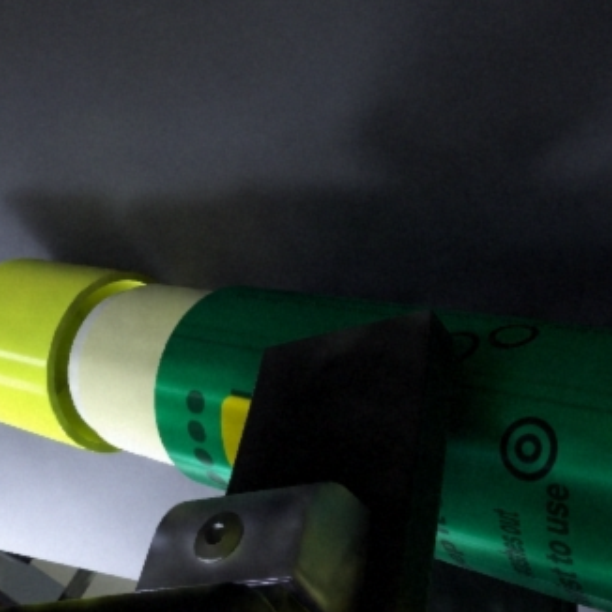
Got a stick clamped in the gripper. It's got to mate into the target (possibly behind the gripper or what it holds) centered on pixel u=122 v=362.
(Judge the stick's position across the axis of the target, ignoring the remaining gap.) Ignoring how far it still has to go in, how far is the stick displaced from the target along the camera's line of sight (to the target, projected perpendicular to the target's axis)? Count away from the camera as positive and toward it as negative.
-1.7 mm
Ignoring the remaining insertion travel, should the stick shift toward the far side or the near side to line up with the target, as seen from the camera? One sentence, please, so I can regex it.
It should shift toward the far side.
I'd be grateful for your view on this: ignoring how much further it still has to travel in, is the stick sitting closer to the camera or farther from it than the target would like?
closer
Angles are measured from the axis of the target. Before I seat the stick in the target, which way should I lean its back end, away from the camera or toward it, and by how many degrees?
Away from the camera, by 5 degrees.
